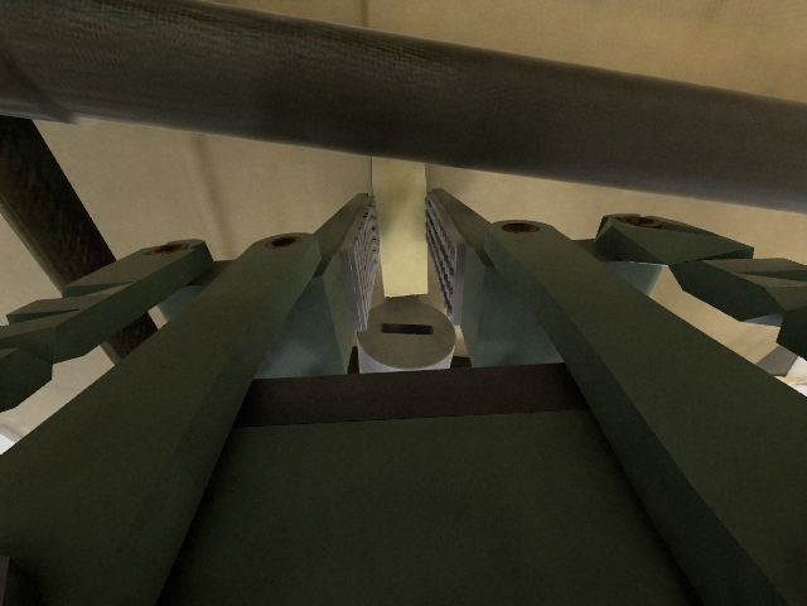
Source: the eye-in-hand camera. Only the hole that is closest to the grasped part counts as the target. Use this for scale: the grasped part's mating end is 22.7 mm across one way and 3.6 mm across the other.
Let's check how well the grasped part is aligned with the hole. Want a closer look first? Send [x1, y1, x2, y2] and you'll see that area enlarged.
[300, 110, 570, 380]
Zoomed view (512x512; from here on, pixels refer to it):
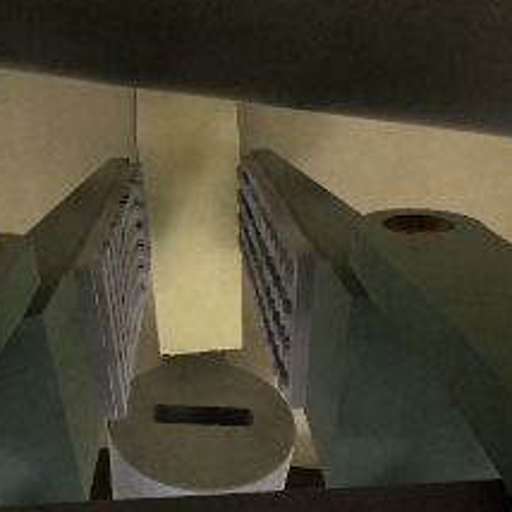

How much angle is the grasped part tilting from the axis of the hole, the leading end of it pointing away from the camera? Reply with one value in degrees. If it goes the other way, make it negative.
-6

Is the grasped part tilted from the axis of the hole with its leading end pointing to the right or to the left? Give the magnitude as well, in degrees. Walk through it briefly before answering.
Leading end at (201, 350)
50 mm back along its center line: (188, 155)
If it were straight, that would be at (215, 161)
The difference has a component of 27.5 px to the left
At about 4.57 px/mm, that's 27.5 / 4.57 = 6.0 mm
Its rear end leans asin(6.0 / 50) = 7° that way, so its leading end points to the right
Answer: 7 deg right

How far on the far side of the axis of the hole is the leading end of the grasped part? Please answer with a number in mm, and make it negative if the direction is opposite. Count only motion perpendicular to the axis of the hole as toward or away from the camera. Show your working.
Leading end at (201, 350), hole at (202, 415)
Gap along the axis ≈ 8.5 mm
Pushed straight in, it lands at (199, 374)
Its miss has a component of 40.2 px further from the camera
Scale that way ≈ 2.4 px/mm
Offset = 40.2 / 2.4 = 16.8 mm
Answer: +16.8

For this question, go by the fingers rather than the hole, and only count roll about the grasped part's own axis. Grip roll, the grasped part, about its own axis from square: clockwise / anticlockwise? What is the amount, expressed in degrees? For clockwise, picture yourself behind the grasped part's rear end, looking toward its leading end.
5 deg anticlockwise

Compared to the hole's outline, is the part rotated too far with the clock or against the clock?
against

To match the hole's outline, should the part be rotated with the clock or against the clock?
with

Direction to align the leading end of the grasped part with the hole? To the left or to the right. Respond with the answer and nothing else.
right

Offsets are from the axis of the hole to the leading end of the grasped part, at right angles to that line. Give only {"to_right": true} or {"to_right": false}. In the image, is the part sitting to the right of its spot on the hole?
{"to_right": false}

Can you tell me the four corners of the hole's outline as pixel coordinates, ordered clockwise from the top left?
(152, 404), (251, 408), (253, 427), (150, 422)

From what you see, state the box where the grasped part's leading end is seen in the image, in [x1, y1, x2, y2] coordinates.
[159, 342, 242, 358]

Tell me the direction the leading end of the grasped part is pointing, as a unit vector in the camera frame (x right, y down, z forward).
[0.06, 0.85, 0.52]
